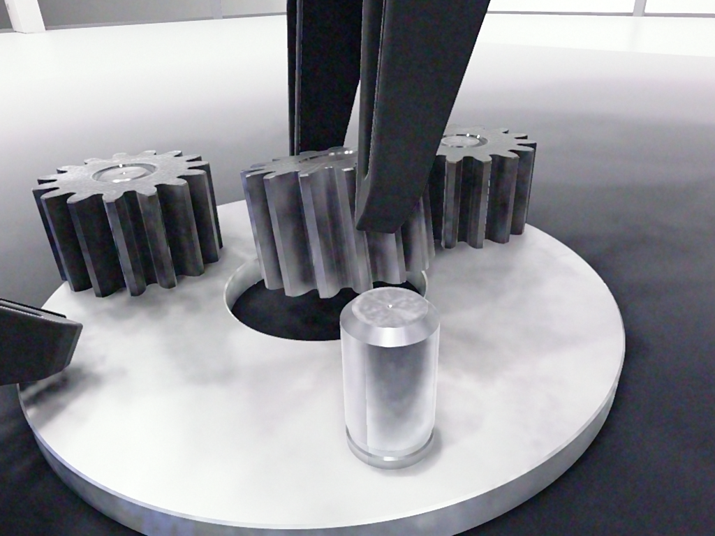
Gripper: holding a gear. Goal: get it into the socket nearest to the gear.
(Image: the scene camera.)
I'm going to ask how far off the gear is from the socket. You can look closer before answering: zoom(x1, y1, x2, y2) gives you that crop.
zoom(110, 60, 520, 470)
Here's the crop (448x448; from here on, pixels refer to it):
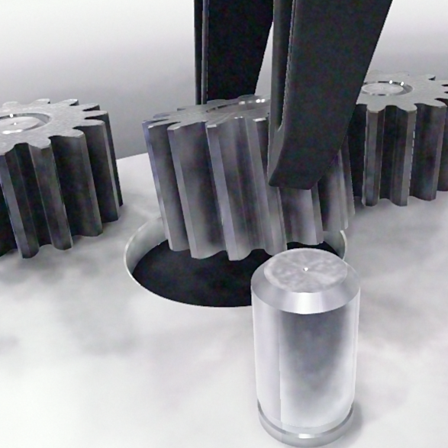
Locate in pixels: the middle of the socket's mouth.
(236, 242)
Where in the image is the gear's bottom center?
(259, 223)
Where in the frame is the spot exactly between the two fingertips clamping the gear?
(245, 173)
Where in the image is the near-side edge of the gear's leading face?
(262, 258)
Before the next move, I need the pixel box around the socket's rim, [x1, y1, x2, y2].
[125, 196, 345, 306]
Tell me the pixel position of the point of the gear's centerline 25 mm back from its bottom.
(243, 111)
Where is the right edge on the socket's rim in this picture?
(344, 236)
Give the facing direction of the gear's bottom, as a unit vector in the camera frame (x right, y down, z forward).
[0.13, 0.93, 0.33]
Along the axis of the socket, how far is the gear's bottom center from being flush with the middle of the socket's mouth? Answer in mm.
5.3 mm
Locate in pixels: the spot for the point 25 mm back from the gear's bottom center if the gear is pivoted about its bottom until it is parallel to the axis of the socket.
(255, 114)
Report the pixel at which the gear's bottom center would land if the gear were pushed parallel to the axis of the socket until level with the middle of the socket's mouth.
(260, 243)
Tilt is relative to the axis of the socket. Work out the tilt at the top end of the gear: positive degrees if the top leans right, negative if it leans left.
-6°
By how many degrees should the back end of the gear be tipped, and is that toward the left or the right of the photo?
6°, toward the right.
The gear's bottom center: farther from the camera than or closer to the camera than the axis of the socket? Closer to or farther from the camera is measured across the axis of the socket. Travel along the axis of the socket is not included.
Closer
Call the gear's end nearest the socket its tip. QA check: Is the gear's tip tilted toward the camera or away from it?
The tip is tilted 9° toward the camera.
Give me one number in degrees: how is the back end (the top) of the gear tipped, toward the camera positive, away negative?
-9°
